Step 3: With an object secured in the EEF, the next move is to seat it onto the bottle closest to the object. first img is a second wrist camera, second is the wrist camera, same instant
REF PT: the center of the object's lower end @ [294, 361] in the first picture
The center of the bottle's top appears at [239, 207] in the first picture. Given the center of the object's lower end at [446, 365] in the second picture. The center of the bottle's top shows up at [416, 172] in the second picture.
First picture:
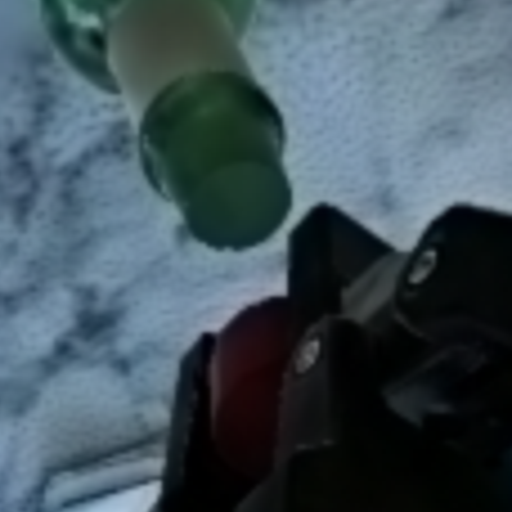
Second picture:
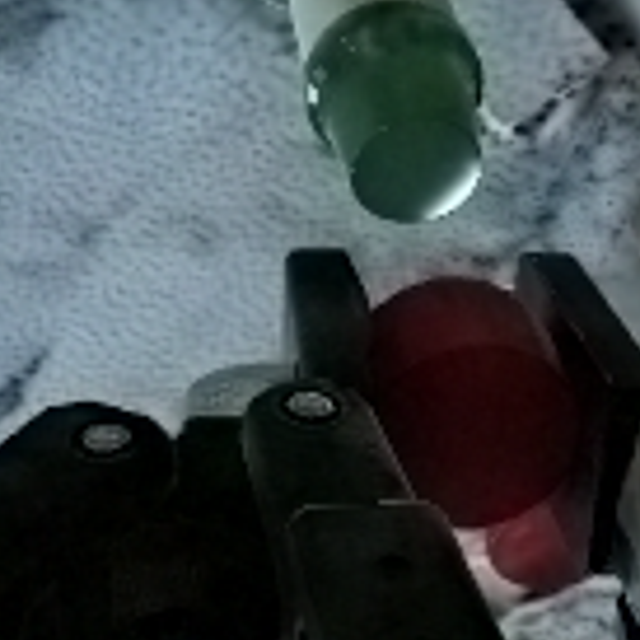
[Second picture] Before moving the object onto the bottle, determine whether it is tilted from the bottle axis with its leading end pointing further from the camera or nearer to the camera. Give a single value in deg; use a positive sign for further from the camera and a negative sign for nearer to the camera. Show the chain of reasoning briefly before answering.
If it were straight, the object would be seen about 47° from end-on
It's seen about 34° from end-on
Its rear end leans 47 - 34 = 13° nearer to the camera, so its leading end points further from the camera
Answer: 13
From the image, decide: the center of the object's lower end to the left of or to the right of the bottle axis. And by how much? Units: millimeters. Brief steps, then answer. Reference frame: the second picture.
Leading end at [446, 365], bottle at [416, 172]
Gap along the axis ≈ 34.4 mm
Pushed straight on, it lands at [399, 178]
Its miss has a component of 18.2 px to the left
Scale that way ≈ 7.64 px/mm
Offset = 18.2 / 7.64 = 2.4 mm
Answer: Left, 2.4 mm
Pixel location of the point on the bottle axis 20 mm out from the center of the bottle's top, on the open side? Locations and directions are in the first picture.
[271, 284]
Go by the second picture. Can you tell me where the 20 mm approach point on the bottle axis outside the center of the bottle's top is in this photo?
[443, 273]
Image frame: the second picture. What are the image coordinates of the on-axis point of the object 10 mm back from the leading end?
[461, 415]
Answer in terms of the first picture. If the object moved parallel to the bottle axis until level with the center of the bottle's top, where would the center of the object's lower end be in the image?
[236, 219]
